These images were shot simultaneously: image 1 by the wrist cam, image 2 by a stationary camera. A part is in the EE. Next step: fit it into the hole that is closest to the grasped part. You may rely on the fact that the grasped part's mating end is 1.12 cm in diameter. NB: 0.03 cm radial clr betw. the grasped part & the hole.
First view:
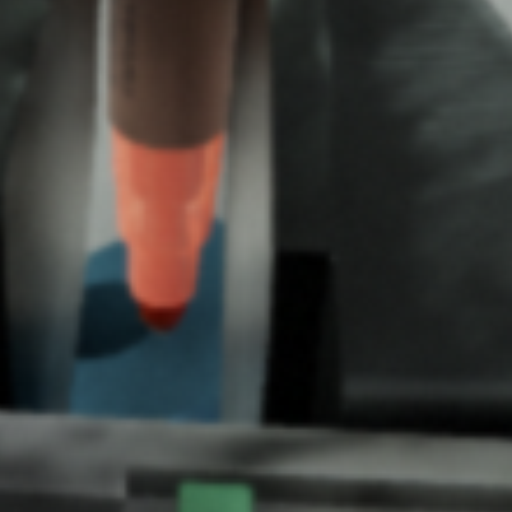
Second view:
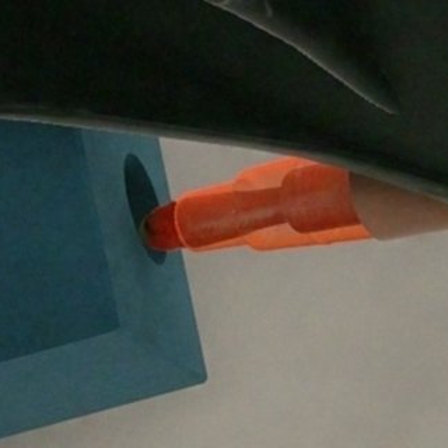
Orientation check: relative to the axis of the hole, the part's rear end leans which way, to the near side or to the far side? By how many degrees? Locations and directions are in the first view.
near side, 11°

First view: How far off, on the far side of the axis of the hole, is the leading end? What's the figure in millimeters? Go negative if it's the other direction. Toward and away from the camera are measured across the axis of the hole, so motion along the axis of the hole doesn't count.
-4.8

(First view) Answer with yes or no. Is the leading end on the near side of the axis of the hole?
yes
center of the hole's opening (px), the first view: [99, 320]
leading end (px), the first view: [162, 328]
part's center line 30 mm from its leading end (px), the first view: [172, 79]
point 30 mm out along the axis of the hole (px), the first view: [28, 50]
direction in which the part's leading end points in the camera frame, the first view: [-0.06, 0.80, 0.60]
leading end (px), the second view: [140, 234]
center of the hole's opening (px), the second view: [145, 209]
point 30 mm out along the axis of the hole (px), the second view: [424, 130]
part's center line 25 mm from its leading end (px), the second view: [359, 191]
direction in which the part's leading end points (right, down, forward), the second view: [-0.87, 0.15, 0.47]
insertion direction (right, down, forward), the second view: [-0.94, 0.25, 0.23]
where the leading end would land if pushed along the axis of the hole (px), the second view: [134, 236]
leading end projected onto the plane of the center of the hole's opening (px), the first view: [163, 334]

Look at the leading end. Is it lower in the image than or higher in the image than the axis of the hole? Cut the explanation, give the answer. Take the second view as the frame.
lower

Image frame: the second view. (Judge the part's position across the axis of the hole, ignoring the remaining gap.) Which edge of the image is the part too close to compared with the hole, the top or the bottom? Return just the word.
bottom
